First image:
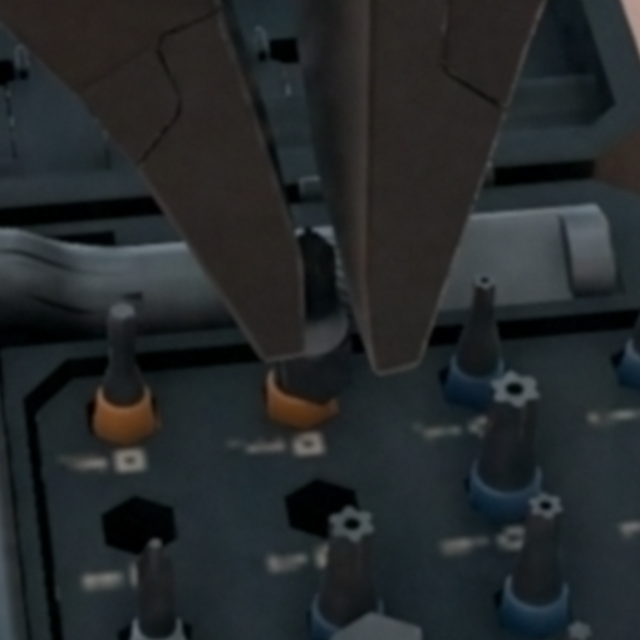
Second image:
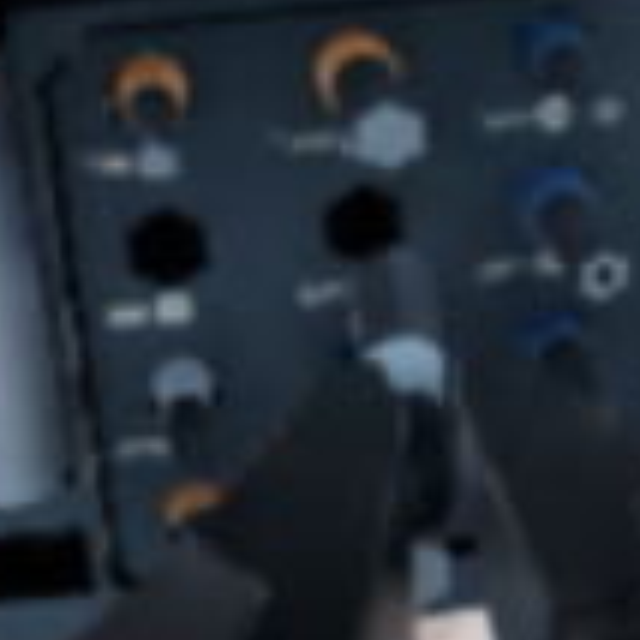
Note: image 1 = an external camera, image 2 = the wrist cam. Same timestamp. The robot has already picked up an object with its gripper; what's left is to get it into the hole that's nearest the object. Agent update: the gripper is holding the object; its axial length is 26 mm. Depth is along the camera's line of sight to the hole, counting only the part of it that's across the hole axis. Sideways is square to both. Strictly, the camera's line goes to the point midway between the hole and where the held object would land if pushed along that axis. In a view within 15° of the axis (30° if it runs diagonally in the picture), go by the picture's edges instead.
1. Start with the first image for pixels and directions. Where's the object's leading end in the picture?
[316, 376]

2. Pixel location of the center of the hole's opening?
[323, 508]

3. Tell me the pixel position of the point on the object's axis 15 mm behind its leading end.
[312, 296]

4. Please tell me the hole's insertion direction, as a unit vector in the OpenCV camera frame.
[-0.02, 0.69, 0.72]

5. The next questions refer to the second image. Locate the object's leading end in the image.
[389, 275]

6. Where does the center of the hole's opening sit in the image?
[364, 225]

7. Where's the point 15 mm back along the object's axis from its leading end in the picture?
[410, 417]

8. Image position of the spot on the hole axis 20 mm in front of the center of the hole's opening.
[409, 337]

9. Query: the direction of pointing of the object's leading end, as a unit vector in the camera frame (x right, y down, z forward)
[-0.06, -0.56, 0.82]

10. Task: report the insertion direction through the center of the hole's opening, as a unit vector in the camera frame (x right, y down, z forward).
[-0.13, -0.31, 0.94]

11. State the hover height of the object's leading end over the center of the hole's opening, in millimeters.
15.2

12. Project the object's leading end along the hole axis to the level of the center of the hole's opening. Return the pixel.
[356, 195]

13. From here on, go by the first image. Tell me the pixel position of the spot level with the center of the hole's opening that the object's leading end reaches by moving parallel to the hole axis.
[312, 485]

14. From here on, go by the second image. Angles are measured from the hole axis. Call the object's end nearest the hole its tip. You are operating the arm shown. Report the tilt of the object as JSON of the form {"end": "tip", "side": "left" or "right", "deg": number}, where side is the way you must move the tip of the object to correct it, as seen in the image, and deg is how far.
{"end": "tip", "side": "left", "deg": 9}

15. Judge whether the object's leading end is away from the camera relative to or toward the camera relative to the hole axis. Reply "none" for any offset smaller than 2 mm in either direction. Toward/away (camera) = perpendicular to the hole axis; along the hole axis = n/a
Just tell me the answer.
Toward

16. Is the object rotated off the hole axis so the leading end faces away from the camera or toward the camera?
Toward

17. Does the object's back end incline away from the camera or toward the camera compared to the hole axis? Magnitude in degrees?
14 degrees away
